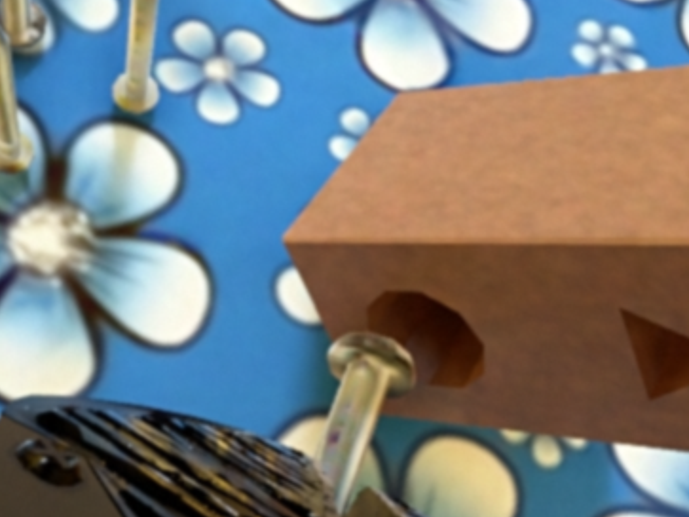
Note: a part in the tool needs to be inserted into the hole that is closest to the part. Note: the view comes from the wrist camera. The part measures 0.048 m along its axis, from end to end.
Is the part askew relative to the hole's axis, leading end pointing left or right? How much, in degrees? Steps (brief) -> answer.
Leading end at (377, 350)
10 mm back along its center line: (354, 415)
If it were straight, that would be at (341, 406)
The difference has a component of 15.4 px right
At about 8.22 px/mm, that's 15.4 / 8.22 = 1.9 mm
Its back end leans asin(1.9 / 10) = 11° that way, so its leading end points left
So: Left, 11°

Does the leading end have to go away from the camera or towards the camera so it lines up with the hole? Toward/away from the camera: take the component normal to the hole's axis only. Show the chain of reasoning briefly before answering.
Leading end at (377, 350), hole at (424, 340)
Gap along the axis ≈ 0.9 mm
Pushed straight in, it lands at (380, 345)
Its miss has a component of 28.5 px away from the camera
Scale that way ≈ 4.71 px/mm
Offset = 28.5 / 4.71 = 6.1 mm
So: Towards

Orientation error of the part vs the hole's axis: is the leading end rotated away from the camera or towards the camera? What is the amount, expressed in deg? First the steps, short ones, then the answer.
Leading end at (377, 350)
10 mm back along its center line: (354, 415)
If it were straight, that would be at (341, 406)
The difference has a component of 1.2 px away from the camera
At about 4.38 px/mm, that's 1.2 / 4.38 = 0.3 mm
Its back end leans asin(0.3 / 10) = 2° that way, so its leading end points towards the camera
So: Towards, 2°
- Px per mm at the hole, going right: 8.1
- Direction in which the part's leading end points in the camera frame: [0.32, -0.70, 0.64]
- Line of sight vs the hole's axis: 53°
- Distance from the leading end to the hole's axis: 7.4 mm
